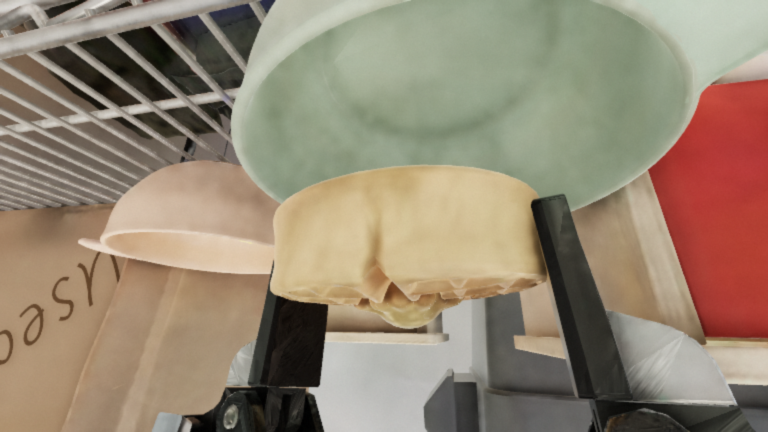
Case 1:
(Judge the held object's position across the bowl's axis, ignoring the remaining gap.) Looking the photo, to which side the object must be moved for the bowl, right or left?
Right

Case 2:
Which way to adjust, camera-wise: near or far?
Far.

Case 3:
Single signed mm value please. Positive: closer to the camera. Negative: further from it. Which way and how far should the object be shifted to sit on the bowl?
-1.6

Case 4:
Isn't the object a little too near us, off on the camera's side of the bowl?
Yes

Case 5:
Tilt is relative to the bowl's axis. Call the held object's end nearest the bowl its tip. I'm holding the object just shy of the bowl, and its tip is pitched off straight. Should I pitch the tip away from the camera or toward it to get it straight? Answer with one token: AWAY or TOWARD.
AWAY

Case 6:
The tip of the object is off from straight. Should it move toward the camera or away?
away

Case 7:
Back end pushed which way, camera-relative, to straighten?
Toward the camera.

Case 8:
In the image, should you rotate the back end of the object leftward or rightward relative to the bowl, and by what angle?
Leftward, 3°
